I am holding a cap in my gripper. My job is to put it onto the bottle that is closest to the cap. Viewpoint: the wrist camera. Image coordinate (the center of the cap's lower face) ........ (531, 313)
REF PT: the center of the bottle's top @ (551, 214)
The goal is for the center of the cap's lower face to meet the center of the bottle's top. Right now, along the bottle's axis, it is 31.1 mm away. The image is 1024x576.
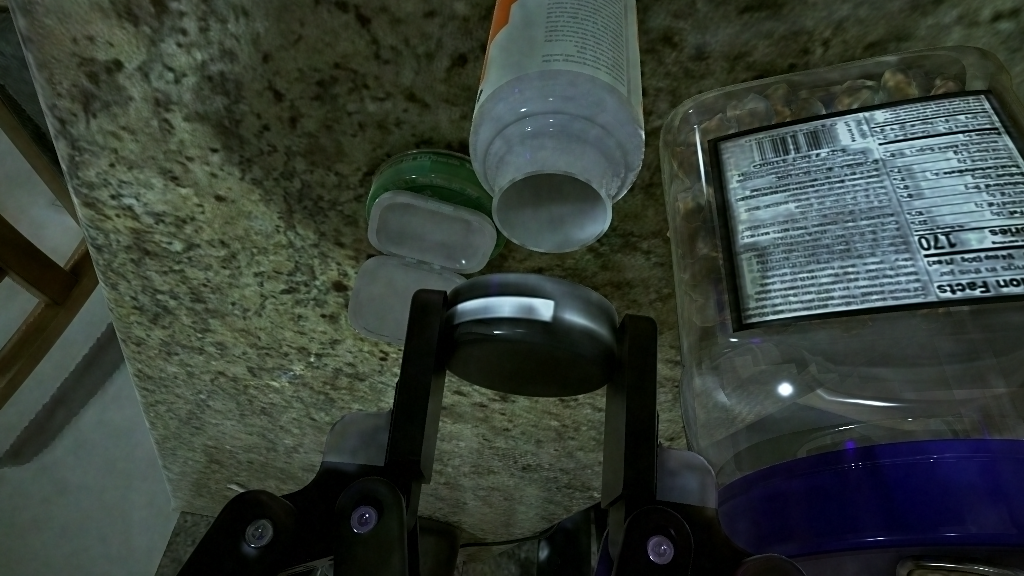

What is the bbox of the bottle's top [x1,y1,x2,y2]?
[491, 169, 611, 253]
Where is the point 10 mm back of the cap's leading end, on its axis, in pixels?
(526, 353)
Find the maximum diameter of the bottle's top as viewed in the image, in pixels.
121 px
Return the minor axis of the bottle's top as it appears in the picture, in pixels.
83 px
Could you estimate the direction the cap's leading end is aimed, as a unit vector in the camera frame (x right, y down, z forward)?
[0.12, -0.88, 0.45]
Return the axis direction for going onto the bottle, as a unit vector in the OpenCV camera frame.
[0.09, -0.81, 0.59]
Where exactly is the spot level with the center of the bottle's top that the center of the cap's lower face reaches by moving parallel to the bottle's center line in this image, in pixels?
(539, 215)
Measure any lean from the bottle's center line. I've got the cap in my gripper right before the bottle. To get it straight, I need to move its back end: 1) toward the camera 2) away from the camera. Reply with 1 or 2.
1
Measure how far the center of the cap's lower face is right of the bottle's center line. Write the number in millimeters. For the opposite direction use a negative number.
-3.0
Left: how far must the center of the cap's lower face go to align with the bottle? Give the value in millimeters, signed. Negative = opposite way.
-3.0
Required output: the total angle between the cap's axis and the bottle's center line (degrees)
9 degrees
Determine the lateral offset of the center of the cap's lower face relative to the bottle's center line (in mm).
3.1 mm
